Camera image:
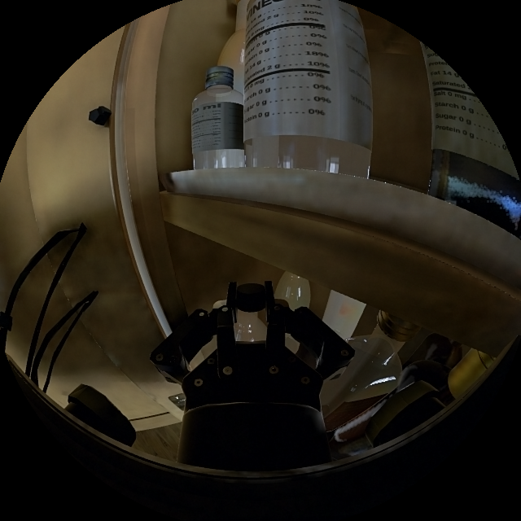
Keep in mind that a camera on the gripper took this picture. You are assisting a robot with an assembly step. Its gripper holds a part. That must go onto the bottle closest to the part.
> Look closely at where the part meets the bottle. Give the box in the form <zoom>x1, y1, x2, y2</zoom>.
<zoom>210, 260, 310, 360</zoom>
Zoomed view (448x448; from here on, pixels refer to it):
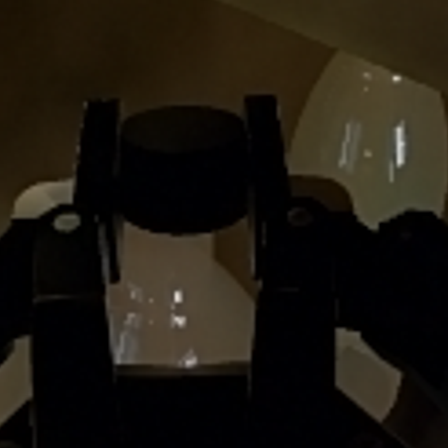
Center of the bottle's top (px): (157, 222)
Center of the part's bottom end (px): (184, 204)
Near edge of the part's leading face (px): (187, 236)
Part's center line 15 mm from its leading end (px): (182, 143)
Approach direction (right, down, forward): [0.00, 0.87, 0.49]
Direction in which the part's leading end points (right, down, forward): [0.02, 0.97, 0.23]
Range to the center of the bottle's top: 19.3 cm
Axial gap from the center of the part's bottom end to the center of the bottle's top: 5.0 mm
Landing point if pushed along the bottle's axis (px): (185, 220)
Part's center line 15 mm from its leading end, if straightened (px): (183, 153)

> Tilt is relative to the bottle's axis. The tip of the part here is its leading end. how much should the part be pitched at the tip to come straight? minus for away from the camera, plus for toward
-16.4°

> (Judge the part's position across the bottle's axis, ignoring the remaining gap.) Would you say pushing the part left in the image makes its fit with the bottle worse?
No

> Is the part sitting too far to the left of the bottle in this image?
No
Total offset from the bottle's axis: 6.3 mm
